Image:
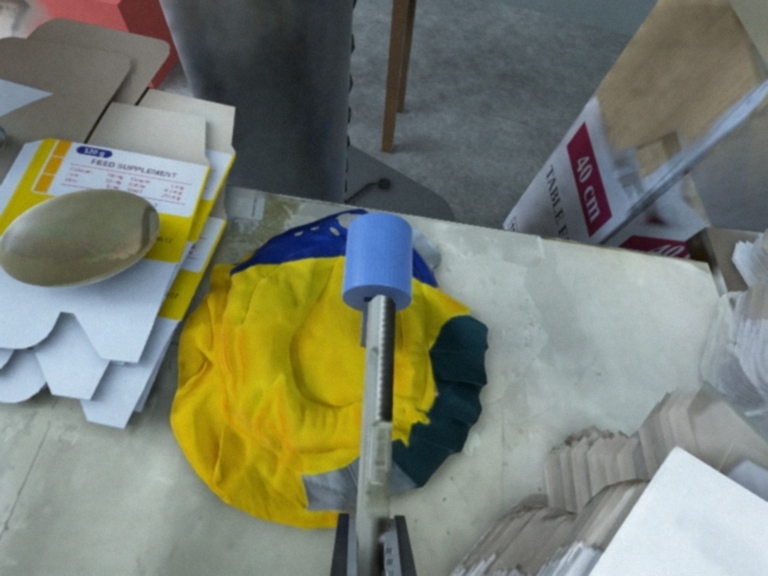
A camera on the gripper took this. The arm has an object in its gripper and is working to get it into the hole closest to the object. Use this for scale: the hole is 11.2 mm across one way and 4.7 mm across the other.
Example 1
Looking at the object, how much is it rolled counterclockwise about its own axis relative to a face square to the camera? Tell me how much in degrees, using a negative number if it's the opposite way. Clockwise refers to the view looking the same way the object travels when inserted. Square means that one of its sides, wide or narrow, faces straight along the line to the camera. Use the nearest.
-20.3

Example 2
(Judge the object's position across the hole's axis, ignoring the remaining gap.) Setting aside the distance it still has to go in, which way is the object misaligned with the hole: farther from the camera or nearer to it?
Nearer

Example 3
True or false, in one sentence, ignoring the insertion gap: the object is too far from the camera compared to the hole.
False, it is not too far from the camera.

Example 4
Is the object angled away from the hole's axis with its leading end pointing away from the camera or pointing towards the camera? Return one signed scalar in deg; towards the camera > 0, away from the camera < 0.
3.0

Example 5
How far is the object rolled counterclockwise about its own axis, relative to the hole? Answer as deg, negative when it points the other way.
-15.1

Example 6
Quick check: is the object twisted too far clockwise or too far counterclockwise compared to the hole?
clockwise

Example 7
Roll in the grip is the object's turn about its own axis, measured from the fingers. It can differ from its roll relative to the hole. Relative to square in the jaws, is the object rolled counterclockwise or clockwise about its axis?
Clockwise

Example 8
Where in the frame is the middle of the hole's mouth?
(376,300)

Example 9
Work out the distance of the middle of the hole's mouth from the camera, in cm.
17.5 cm

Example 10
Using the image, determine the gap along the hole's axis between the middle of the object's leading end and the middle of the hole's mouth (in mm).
2 mm

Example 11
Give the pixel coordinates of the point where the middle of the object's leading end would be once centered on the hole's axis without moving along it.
(376,305)

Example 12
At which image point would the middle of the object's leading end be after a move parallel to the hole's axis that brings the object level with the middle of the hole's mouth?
(382,292)
